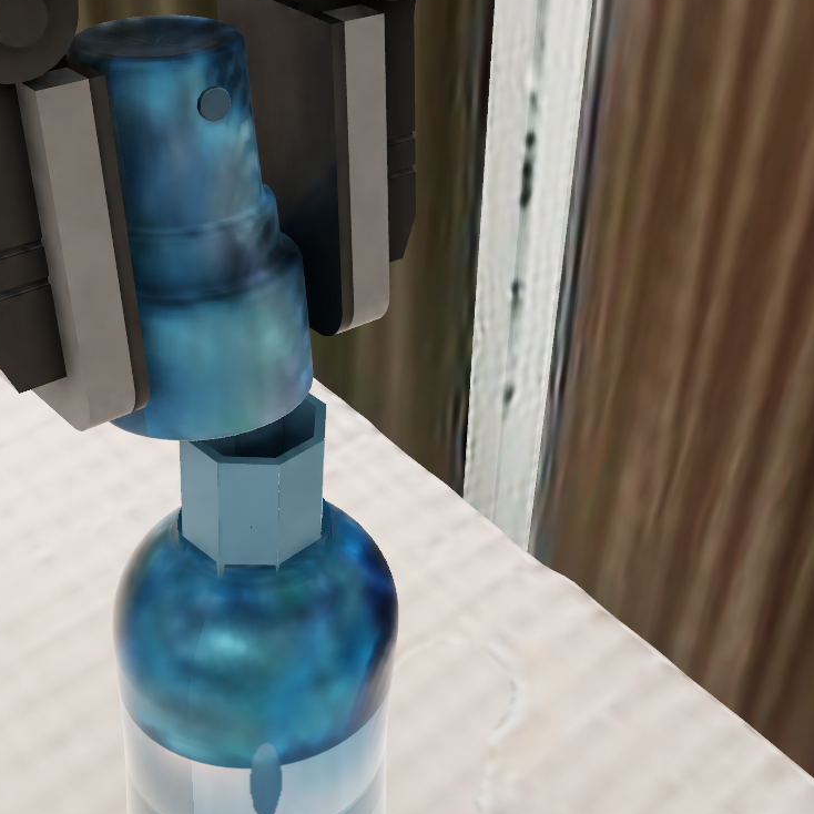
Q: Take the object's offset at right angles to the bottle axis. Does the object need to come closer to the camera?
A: No.
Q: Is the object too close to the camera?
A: Yes.
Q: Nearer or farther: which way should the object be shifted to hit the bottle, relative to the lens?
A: Farther
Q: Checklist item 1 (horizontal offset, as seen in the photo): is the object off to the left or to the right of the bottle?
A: Left
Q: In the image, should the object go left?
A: No
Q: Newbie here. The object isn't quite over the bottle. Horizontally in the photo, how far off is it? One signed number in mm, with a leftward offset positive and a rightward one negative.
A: +5.7 mm
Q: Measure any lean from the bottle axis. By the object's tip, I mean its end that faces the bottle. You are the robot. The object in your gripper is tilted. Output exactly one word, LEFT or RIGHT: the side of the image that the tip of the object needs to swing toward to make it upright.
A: LEFT
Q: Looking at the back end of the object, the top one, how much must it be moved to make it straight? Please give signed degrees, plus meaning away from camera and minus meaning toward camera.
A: -7°
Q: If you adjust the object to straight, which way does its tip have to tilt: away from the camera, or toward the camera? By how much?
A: Away from the camera, 7 degrees
